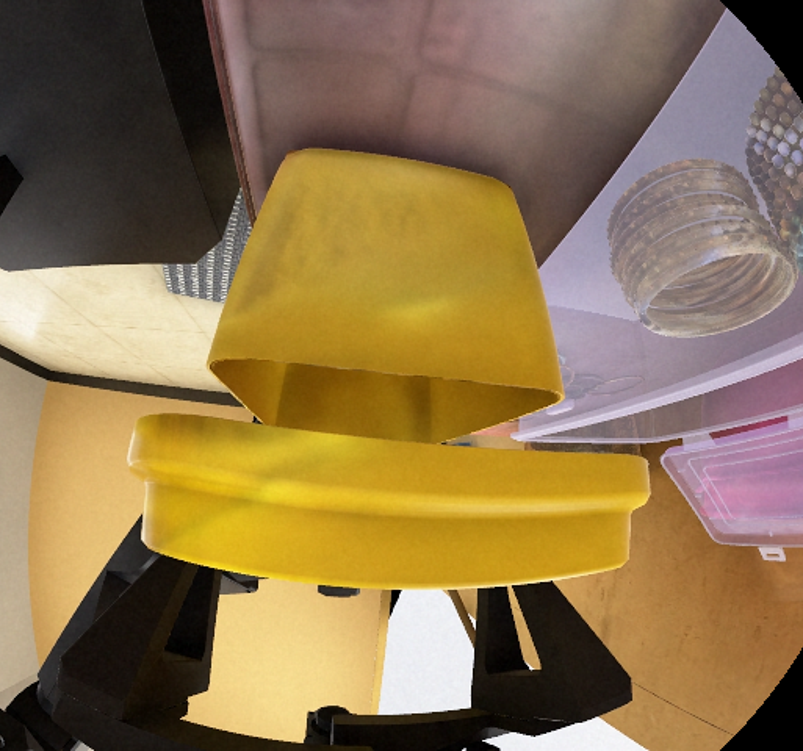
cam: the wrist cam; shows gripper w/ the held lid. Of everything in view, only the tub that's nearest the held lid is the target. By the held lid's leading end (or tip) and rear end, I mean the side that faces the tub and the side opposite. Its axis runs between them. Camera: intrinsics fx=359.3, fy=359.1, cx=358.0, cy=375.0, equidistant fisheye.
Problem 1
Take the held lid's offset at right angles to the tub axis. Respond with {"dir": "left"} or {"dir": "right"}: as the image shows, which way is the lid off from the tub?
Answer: {"dir": "right"}
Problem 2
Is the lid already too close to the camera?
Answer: Yes
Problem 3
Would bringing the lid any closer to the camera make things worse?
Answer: Yes
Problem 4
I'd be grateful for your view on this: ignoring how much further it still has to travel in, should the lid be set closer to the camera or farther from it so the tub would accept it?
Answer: farther
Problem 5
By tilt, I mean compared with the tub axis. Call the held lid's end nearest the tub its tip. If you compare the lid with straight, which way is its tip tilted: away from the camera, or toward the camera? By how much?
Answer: Away from the camera, 13 degrees
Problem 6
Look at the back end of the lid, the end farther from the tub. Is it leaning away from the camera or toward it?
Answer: Toward it
